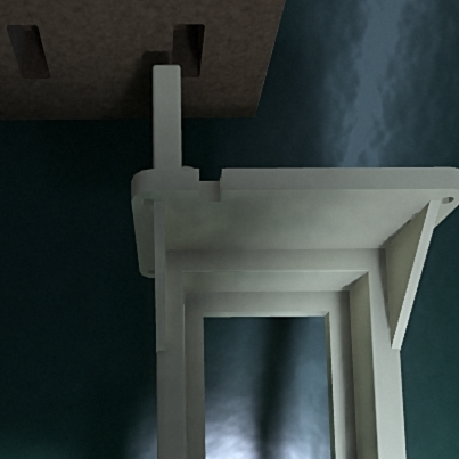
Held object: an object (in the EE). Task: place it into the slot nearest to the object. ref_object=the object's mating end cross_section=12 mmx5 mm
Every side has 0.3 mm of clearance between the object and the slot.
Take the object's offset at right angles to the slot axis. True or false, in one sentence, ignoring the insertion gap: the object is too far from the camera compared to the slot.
True, it is too far from the camera.
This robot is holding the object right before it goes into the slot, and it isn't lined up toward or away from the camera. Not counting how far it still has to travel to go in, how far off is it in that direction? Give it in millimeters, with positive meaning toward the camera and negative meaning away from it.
-1 mm
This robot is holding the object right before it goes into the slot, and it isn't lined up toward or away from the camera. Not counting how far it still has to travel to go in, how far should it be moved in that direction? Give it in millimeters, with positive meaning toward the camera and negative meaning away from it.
+1 mm
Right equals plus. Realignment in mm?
4 mm
